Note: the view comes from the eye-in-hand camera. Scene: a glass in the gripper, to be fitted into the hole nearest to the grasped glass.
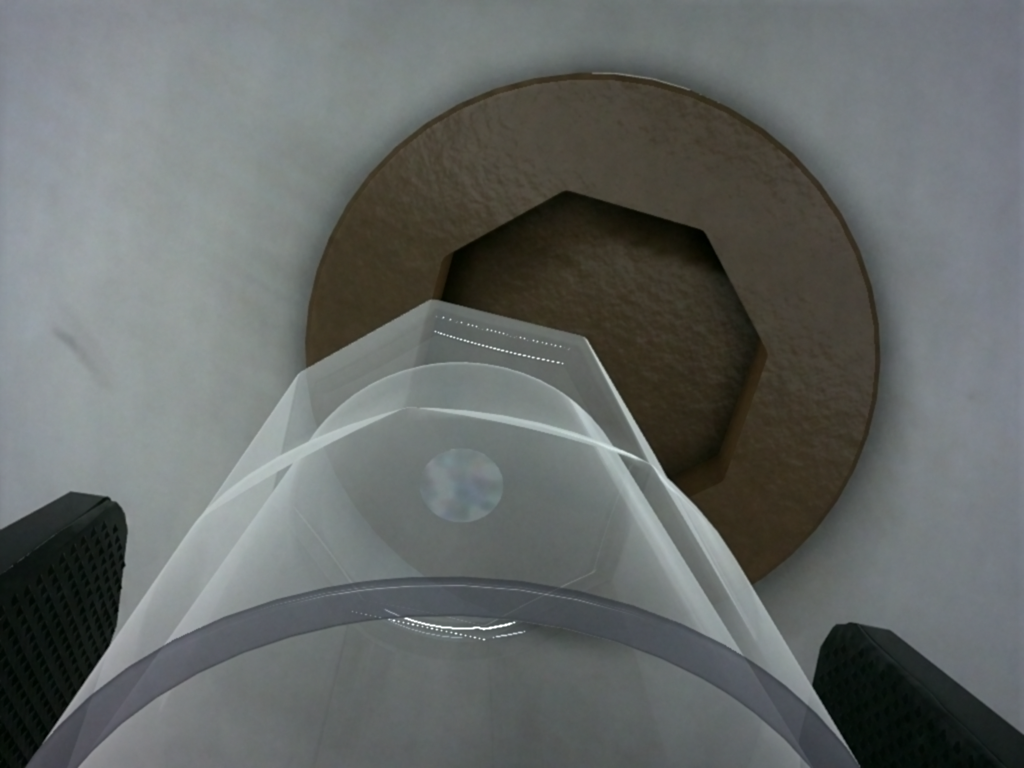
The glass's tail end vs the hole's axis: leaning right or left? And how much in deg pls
9° right

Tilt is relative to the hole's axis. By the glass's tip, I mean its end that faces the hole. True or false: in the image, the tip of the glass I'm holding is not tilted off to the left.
False

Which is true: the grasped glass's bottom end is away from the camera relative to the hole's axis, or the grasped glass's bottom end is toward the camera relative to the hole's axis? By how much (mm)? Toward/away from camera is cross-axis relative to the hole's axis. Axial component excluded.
11.7 mm away

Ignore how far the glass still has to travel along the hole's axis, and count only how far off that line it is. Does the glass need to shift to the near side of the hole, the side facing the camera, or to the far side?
near

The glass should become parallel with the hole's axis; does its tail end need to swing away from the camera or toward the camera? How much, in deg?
6° toward

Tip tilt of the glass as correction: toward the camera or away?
As correction, the tip should be tilted 6° away from the camera.

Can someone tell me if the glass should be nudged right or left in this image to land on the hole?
It should be nudged right.

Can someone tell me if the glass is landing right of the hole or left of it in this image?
It's landing left of it.

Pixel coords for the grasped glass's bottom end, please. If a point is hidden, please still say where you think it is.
(461, 480)

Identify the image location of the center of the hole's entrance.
(585, 370)

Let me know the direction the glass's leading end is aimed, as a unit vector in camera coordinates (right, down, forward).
[-0.03, -0.39, 0.92]

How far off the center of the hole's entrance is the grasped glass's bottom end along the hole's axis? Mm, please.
Can't tell exactly when looking along the axis: probably 17 to 35 mm. A side view would settle it.

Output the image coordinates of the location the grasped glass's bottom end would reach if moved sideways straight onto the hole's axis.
(575, 425)

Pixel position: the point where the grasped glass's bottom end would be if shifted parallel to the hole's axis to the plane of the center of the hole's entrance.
(488, 418)
